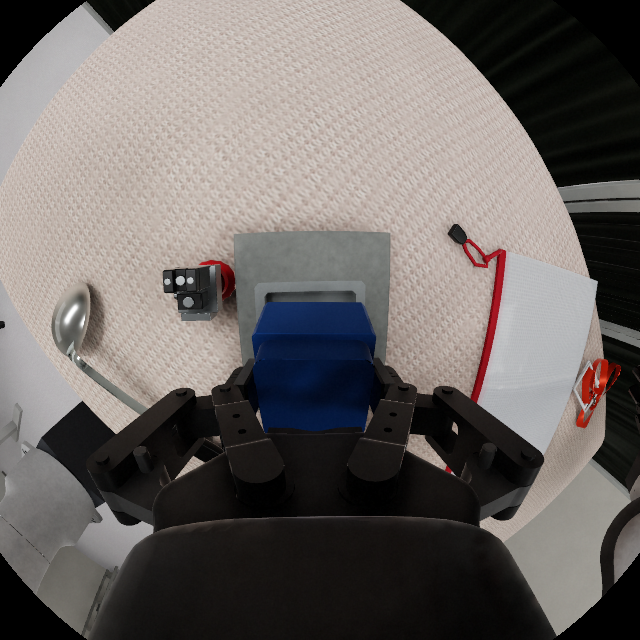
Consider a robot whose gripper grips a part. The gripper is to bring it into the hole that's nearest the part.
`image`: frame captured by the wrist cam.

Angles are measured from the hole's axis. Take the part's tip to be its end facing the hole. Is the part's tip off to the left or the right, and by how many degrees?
The right, 7°
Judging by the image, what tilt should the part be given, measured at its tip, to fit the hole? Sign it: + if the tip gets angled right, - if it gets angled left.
-7°
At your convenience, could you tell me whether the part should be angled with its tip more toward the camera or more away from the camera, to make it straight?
Away
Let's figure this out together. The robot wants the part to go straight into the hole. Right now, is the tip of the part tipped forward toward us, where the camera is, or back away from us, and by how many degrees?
Forward toward us, 12 degrees.
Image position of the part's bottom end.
(314, 345)
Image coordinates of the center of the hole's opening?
(311, 337)
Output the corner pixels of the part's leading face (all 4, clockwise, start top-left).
(264, 301), (364, 301), (356, 382), (272, 382)
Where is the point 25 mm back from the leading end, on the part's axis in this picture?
(314, 370)
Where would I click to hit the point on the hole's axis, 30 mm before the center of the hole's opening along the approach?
(314, 352)
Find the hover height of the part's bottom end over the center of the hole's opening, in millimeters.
16.4 mm
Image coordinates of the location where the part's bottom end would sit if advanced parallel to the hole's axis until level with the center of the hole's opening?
(312, 337)
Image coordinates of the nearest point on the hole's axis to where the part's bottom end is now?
(312, 345)
